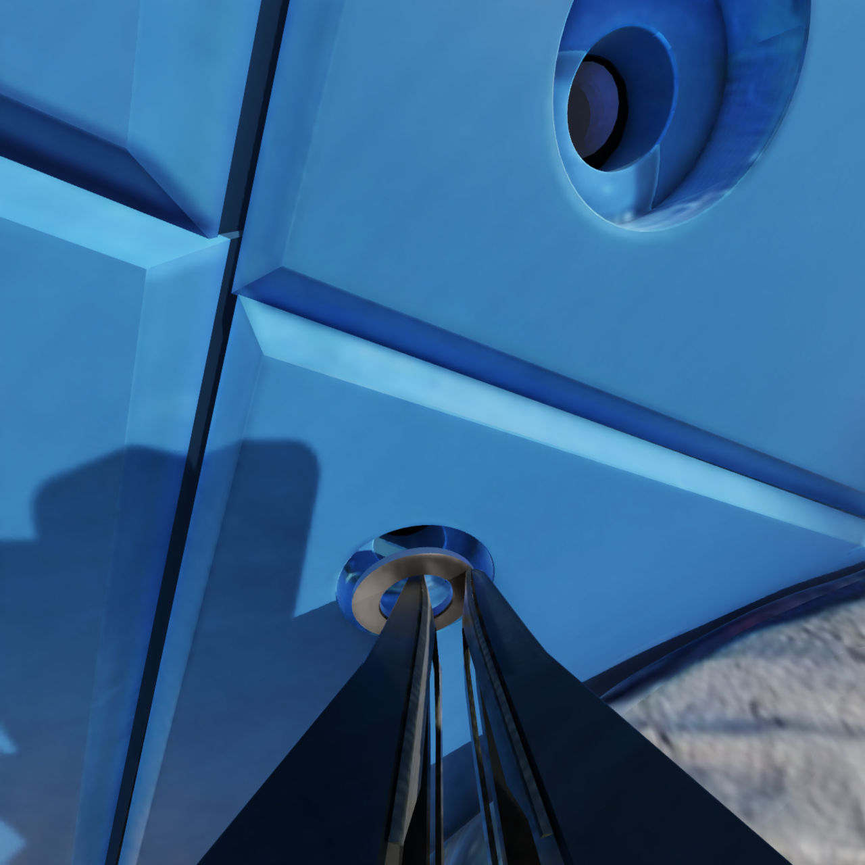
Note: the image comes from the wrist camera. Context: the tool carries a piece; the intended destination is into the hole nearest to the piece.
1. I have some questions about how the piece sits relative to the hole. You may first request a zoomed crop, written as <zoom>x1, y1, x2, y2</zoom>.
<zoom>300, 440, 590, 730</zoom>
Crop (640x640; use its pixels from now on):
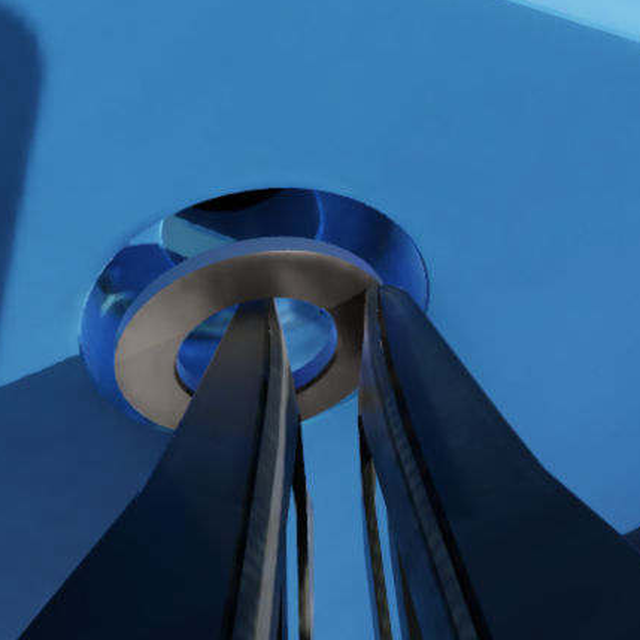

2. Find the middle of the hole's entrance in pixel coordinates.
(260, 323)

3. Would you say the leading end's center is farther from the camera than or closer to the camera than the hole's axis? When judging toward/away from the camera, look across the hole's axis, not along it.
Closer

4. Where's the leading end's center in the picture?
(254, 333)

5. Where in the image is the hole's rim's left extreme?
(82, 361)

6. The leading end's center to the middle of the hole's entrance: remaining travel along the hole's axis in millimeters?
4 mm

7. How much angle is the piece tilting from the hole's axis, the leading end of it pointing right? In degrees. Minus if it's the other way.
-1

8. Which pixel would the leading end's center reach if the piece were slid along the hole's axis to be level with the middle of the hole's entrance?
(249, 303)

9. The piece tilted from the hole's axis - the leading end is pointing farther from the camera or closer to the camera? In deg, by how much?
Closer, 3°

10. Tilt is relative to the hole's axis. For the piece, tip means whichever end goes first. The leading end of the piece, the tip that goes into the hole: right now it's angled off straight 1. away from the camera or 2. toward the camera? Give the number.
2

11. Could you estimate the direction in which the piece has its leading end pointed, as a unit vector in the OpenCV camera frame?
[-0.19, -0.52, 0.83]

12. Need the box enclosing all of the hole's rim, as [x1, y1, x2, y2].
[79, 186, 428, 437]

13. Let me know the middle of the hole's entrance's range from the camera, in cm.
11.0 cm
